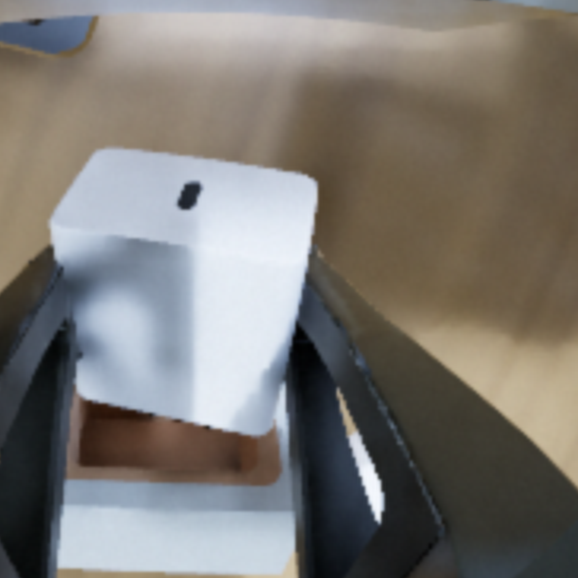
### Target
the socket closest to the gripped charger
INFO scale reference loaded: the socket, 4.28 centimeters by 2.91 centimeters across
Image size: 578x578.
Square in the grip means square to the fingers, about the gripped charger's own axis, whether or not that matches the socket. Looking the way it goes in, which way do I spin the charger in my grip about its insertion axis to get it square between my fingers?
Counterclockwise

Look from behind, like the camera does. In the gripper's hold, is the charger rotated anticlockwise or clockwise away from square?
It's rotated clockwise by 15 degrees.

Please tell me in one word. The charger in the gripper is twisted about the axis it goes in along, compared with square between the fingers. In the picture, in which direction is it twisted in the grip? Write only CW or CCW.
CW

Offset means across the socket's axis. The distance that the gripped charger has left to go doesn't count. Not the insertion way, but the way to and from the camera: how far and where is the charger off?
2 mm too close to the camera

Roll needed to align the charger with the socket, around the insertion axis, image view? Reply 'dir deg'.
ccw 15

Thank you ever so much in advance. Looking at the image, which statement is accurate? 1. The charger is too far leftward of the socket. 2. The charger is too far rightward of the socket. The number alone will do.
2

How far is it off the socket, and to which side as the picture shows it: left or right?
4 mm to the right

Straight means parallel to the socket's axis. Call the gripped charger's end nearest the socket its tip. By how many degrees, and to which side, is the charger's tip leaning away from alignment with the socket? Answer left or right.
3 degrees, right

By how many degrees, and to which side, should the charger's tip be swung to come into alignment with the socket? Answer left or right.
3 degrees, left

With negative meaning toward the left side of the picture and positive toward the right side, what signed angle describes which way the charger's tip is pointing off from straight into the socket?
+3°
